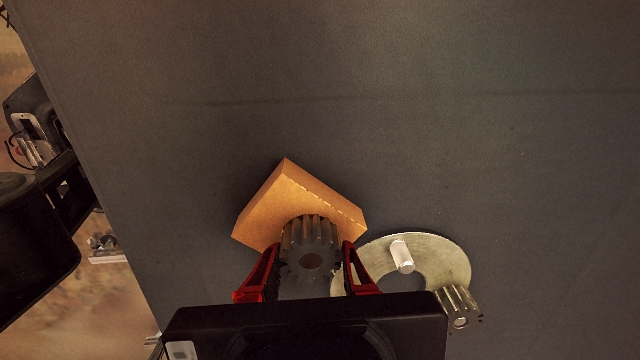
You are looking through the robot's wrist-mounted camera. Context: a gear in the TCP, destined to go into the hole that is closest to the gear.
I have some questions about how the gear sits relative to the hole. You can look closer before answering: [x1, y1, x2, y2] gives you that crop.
[250, 170, 360, 280]
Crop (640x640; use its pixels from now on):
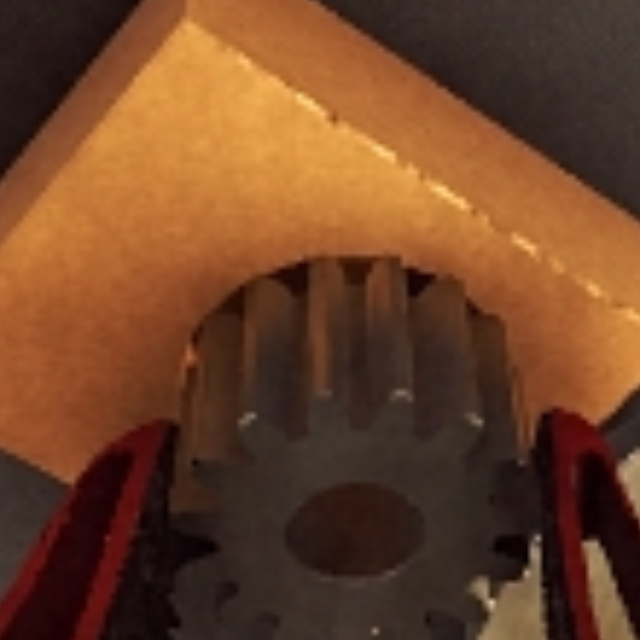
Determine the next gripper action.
Move the gear 0.8 mm left and 3.1 mm away from the camera. Then push it straight in.
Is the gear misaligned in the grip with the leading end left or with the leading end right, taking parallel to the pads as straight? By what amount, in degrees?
left, 1°
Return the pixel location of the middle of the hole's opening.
(345, 392)
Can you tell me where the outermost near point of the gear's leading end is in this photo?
(351, 248)
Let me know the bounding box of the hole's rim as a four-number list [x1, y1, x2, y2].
[180, 257, 512, 515]
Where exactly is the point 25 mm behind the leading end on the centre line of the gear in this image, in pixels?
(356, 532)
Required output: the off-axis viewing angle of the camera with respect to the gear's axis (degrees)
41°
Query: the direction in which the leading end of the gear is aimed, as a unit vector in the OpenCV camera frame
[-0.05, -0.49, 0.87]
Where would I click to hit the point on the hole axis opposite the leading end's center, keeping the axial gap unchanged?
(345, 403)
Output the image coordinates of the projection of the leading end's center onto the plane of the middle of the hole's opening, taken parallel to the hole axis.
(352, 373)
